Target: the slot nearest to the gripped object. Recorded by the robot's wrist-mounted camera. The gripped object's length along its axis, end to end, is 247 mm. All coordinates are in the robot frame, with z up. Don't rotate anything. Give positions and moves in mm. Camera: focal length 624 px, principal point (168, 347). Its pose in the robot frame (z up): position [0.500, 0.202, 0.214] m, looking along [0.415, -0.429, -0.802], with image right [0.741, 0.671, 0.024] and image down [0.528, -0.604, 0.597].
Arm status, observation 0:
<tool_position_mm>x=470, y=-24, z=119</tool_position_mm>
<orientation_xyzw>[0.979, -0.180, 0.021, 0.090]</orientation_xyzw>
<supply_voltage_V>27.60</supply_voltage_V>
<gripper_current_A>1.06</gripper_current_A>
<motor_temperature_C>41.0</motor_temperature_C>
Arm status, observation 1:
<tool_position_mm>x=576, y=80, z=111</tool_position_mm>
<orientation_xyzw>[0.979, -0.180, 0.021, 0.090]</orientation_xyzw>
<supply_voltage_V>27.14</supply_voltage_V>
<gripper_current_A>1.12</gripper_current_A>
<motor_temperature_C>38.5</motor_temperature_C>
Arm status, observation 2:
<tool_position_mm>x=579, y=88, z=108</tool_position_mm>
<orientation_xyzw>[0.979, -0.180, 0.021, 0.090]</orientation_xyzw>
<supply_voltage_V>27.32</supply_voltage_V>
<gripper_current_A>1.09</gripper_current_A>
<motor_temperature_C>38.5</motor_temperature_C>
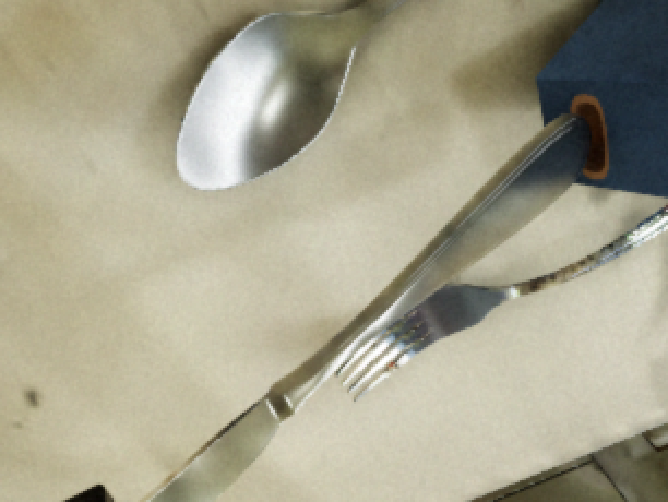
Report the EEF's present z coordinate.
108 mm
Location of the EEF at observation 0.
x=470, y=-24, z=119
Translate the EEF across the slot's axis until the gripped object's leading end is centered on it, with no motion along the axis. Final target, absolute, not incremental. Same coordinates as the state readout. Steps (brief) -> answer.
Now at x=579, y=88, z=108
Move by x=5, y=-2, z=-2
x: 579 + 5 = 584
y: 88 - 2 = 86
z: 108 - 2 = 106
Answer: x=584, y=86, z=106
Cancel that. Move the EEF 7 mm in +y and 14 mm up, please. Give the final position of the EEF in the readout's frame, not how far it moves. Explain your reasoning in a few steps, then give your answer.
Now at x=579, y=88, z=108
Move by x=0, y=7, z=14
x: 579 + 0 = 579
y: 88 + 7 = 95
z: 108 + 14 = 122
Answer: x=579, y=95, z=122
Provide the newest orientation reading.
[0.979, -0.180, 0.021, 0.090]
